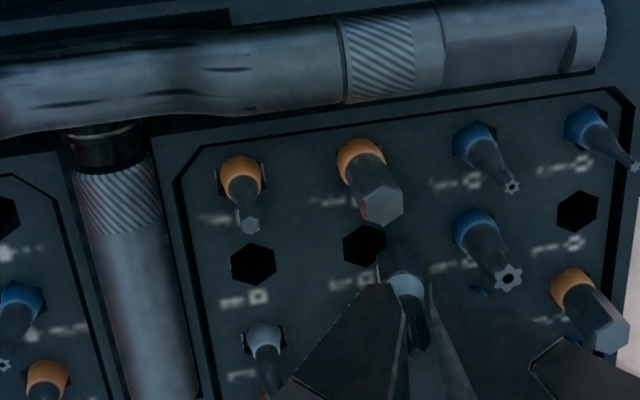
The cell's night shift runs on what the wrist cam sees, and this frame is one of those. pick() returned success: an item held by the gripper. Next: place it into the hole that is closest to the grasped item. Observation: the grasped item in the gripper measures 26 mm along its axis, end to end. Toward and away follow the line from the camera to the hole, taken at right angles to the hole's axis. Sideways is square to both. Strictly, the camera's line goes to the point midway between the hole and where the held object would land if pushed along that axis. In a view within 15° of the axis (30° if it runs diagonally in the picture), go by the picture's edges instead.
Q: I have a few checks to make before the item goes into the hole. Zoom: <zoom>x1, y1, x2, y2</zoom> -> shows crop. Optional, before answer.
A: <zoom>300, 180, 520, 400</zoom>
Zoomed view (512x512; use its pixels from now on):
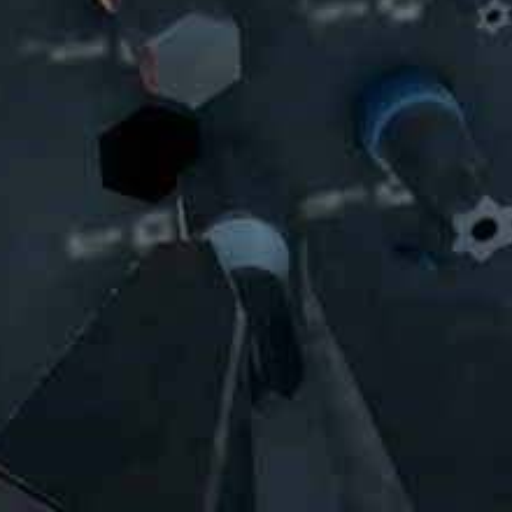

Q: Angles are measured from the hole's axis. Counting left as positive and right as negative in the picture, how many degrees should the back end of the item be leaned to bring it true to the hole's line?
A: -7°

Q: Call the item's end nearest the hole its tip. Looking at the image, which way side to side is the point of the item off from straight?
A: Right

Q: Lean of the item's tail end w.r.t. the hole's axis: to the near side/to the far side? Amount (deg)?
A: near side, 9 deg

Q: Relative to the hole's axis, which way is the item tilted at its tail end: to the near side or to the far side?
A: near side

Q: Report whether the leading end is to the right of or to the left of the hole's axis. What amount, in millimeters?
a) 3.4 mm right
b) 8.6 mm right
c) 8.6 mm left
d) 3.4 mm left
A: a

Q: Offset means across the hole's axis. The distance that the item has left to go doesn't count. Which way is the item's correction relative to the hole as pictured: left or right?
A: Left

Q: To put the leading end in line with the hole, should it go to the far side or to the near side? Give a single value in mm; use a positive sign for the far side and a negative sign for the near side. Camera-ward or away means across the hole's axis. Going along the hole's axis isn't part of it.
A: -3.4

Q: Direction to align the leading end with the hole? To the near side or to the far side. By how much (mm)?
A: near side, 3.4 mm

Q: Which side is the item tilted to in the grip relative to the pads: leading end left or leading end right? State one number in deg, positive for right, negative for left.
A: -1
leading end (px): (224,191)
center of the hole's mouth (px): (151,154)
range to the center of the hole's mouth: 12.0 cm
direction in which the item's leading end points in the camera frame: [0.00, -0.37, 0.93]
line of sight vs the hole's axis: 34 deg
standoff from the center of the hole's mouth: 2.7 mm
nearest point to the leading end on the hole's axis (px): (161,175)
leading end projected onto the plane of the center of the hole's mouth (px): (213,170)
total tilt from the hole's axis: 11 deg
